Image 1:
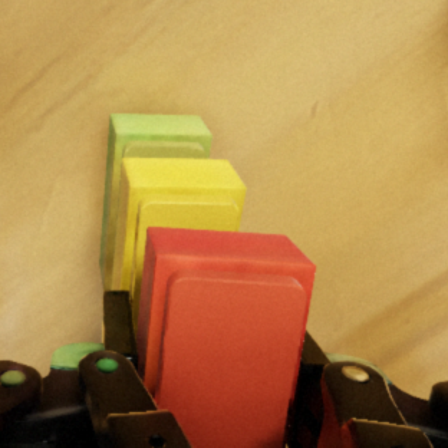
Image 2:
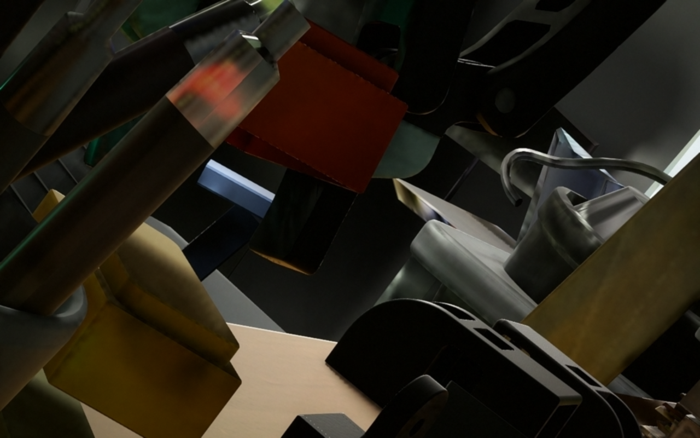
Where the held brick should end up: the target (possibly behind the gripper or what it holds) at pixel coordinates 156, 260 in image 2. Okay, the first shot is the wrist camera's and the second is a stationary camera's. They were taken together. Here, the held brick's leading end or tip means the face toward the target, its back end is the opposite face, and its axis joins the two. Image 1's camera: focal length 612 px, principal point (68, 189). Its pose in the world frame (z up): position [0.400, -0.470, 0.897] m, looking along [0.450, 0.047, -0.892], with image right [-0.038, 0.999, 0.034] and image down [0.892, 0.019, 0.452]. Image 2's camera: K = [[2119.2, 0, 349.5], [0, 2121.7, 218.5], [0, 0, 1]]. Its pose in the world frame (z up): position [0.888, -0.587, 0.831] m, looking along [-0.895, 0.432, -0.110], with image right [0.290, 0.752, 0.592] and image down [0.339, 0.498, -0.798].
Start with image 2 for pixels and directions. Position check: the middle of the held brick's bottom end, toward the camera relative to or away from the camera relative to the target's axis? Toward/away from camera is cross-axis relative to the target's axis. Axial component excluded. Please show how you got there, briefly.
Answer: Image 2: leading end at (236, 137), target at (156, 260)
Image 1: leading end at (201, 354), target at (178, 293)
Let g be the gap along the axis, d the offset away from image 2's camera, and s the offset to the right in image 2
s ≈ -1.6 mm
In image 2 it looks 29.1 mm out along the axis: 0.98 g + 0.18 d = 29.1
In image 1 it looks 15.5 mm out along the axis: 0.62 g - 0.57 d + 0.54 s = 15.5
Solving: g = 29.1 mm, d = 3.0 mm
So: away

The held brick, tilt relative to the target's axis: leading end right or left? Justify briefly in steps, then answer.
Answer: Leading end at (236, 137)
10 mm back along its center line: (259, 92)
If it were straight, that would be at (266, 96)
The difference has a component of 7.6 px left
At about 5.07 px/mm, that's 7.6 / 5.07 = 1.5 mm
Its back end leans asin(1.5 / 10) = 9° that way, so its leading end points right
So: right

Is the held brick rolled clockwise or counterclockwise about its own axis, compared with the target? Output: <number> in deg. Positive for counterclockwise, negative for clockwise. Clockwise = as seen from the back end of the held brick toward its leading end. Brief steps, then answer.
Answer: Across its leading end, its midline runs from (169, 99) to (301, 173)
Matched to the target, that would run from (169, 100) to (301, 172)
So it's rolled about 1° clockwise
So: -1

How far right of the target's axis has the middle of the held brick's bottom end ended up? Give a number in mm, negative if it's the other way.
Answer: -1.6

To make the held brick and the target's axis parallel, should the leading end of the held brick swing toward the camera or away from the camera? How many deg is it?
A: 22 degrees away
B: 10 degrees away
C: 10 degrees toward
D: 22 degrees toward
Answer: B

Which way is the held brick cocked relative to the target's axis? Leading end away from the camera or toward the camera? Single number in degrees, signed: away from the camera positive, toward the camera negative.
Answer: -10
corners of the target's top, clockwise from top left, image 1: (140, 201), (242, 203), (210, 371), (123, 370)
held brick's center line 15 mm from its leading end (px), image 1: (213, 390)
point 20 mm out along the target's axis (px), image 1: (193, 339)
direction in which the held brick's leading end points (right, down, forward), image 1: [0.03, -0.25, 0.97]
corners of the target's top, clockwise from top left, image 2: (74, 178), (178, 243), (245, 352), (130, 281)
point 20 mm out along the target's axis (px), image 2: (215, 180)
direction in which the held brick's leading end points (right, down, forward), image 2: [-0.46, 0.89, -0.05]
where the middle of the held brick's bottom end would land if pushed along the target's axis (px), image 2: (151, 254)
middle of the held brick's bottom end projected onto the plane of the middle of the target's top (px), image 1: (178, 283)
